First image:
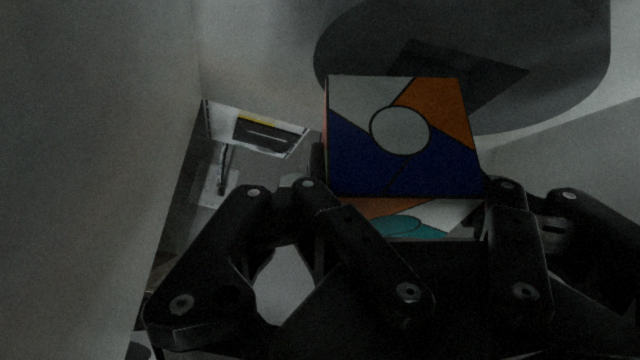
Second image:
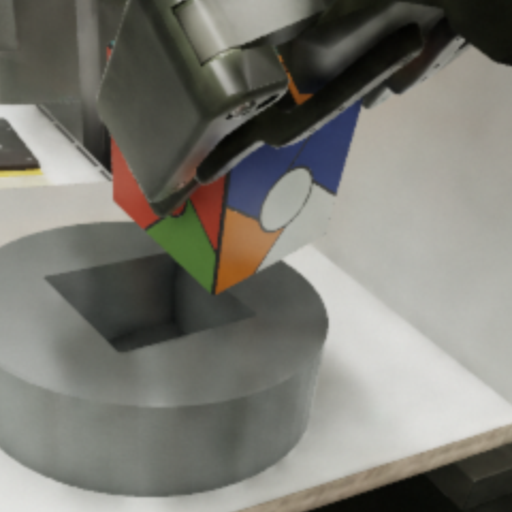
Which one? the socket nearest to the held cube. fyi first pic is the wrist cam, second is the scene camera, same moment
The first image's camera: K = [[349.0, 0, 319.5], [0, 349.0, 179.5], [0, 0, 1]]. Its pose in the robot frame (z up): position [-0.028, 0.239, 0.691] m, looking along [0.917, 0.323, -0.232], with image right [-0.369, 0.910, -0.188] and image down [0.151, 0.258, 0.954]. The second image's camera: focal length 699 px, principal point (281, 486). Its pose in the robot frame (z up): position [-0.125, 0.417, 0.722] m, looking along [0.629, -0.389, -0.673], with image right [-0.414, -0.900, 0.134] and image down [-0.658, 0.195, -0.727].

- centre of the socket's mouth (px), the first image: (440, 85)
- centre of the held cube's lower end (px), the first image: (380, 116)
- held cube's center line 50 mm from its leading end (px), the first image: (389, 209)
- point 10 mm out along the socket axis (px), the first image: (438, 102)
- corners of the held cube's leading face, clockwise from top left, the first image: (325, 73), (459, 76), (420, 148), (320, 147)
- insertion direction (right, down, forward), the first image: [0.19, -0.95, 0.23]
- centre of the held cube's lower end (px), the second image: (221, 219)
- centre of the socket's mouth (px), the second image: (150, 296)
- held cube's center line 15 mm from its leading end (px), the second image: (225, 184)
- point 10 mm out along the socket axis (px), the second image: (150, 271)
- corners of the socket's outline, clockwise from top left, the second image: (42, 276), (175, 250), (258, 315), (119, 353)
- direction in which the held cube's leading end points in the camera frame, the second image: [-0.17, 0.49, 0.86]
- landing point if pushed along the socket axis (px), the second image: (216, 282)
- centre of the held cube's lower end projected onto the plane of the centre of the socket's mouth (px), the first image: (387, 71)
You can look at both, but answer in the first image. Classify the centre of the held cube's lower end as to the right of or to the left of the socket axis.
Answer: left
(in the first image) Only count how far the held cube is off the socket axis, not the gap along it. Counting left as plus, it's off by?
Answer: 27.7 mm
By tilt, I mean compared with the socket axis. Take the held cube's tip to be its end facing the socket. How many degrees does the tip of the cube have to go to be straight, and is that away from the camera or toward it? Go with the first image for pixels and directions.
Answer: 11.8°, toward the camera
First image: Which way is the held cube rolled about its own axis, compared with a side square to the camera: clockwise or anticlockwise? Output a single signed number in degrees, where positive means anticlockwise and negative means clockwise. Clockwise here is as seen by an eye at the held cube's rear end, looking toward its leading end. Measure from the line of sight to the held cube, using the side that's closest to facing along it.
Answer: -14.2
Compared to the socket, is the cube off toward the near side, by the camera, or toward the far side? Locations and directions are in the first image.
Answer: Toward the near side, 10.4 mm.
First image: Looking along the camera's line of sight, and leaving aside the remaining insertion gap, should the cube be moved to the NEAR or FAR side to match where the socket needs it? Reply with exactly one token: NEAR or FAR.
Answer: FAR
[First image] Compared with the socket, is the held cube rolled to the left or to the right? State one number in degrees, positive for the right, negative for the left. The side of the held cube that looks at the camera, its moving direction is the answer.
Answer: -7.5
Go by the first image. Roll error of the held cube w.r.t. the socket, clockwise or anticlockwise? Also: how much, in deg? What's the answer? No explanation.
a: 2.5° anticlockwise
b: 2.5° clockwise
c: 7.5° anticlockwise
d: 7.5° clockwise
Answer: c
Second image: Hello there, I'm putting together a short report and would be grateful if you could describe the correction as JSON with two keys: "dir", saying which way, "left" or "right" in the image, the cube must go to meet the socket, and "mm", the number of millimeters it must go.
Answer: {"dir": "left", "mm": 25.1}
